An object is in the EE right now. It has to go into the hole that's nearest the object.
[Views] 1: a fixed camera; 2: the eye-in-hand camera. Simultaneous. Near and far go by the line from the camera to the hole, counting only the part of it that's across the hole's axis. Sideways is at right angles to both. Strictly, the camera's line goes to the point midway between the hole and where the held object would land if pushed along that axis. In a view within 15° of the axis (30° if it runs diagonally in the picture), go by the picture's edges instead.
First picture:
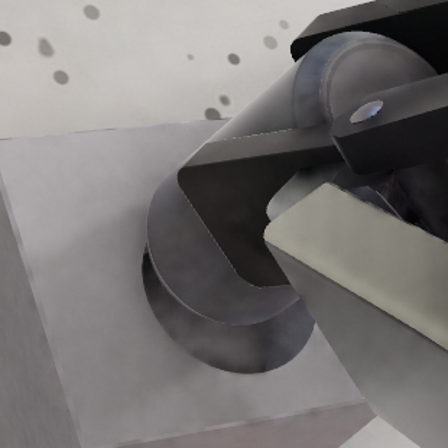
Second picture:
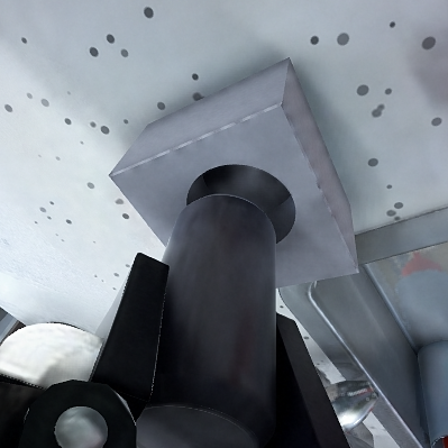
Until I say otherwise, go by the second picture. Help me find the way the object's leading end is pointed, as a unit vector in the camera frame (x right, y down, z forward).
[0.12, -0.57, 0.81]
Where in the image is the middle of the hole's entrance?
x=239, y=211
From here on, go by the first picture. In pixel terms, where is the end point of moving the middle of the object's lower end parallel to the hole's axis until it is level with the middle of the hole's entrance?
x=208, y=258
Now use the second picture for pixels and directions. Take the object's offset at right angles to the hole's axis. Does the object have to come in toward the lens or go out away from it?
in
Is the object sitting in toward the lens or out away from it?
out
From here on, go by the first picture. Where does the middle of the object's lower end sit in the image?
x=215, y=250
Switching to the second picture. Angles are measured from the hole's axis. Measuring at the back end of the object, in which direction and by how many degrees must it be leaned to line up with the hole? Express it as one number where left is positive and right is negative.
+3°
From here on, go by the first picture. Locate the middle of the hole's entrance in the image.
x=231, y=285
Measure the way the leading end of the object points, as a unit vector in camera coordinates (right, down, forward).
[-0.49, 0.37, 0.79]
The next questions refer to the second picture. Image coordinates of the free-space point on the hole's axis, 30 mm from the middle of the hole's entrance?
x=218, y=298
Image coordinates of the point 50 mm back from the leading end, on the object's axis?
x=193, y=411
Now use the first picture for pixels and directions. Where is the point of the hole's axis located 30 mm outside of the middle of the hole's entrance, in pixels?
x=314, y=199
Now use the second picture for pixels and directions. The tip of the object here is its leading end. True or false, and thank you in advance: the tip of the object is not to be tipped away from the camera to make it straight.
True
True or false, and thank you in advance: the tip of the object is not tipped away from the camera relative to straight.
False
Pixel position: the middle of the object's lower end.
x=225, y=228
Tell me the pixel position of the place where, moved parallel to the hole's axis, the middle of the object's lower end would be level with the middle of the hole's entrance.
x=227, y=222
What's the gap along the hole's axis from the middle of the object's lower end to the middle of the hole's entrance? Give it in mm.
2.8 mm
